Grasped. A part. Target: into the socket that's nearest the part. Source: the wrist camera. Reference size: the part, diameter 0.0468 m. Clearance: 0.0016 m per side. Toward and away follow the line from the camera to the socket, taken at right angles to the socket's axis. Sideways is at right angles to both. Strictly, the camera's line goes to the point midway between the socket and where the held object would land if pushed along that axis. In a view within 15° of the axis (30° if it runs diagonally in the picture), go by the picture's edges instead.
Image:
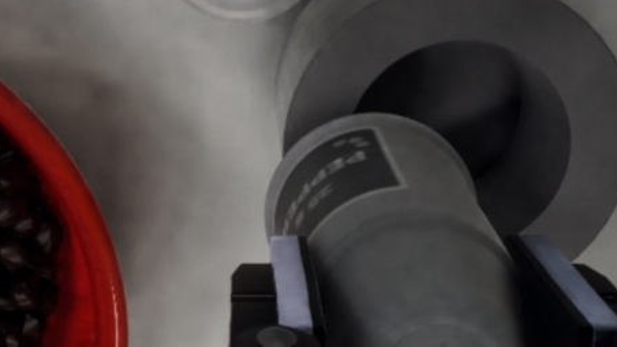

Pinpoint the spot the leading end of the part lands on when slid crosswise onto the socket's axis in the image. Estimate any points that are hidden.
[462, 156]
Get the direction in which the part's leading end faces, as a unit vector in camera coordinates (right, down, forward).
[0.04, -0.23, 0.97]
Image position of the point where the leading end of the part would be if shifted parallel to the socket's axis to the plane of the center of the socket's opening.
[365, 204]
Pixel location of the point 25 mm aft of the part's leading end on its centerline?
[387, 257]
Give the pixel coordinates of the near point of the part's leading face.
[318, 125]
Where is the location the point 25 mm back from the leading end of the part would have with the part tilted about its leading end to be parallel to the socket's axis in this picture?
[386, 259]
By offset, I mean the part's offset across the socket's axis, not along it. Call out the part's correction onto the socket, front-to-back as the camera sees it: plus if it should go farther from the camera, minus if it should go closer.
-2 mm
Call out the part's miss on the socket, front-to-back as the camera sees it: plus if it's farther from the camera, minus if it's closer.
+2 mm
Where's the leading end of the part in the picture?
[368, 213]
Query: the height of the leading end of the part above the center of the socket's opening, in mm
5
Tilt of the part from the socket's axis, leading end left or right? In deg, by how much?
1° left
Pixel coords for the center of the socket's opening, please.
[457, 149]
